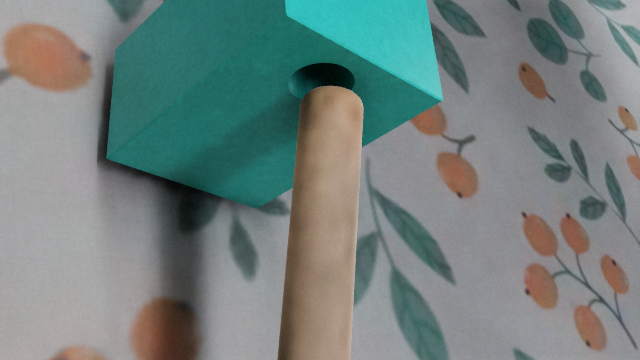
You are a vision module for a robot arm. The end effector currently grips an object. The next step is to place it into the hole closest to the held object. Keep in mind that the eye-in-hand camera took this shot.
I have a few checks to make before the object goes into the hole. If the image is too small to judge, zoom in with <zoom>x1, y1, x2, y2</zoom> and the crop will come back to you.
<zoom>200, 0, 500, 300</zoom>
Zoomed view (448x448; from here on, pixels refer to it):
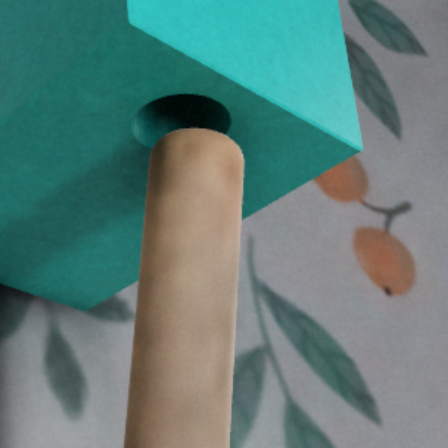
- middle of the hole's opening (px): [181, 124]
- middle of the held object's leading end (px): [198, 138]
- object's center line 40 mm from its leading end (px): [182, 366]
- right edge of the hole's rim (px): [231, 120]
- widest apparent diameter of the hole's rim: 100 px
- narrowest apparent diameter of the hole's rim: 59 px
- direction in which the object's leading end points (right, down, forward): [0.07, -0.92, 0.38]
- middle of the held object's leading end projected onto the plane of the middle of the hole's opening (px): [197, 131]
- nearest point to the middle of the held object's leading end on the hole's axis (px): [181, 131]
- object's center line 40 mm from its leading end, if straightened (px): [217, 356]
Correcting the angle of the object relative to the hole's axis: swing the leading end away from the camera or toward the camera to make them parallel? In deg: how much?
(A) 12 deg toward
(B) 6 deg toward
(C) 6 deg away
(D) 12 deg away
C
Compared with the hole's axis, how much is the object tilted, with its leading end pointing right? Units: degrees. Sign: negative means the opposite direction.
8
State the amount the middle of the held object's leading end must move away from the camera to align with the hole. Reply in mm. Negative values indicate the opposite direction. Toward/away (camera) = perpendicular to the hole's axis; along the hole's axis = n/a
-2
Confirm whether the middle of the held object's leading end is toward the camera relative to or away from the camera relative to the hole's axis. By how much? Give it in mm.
away, 2 mm
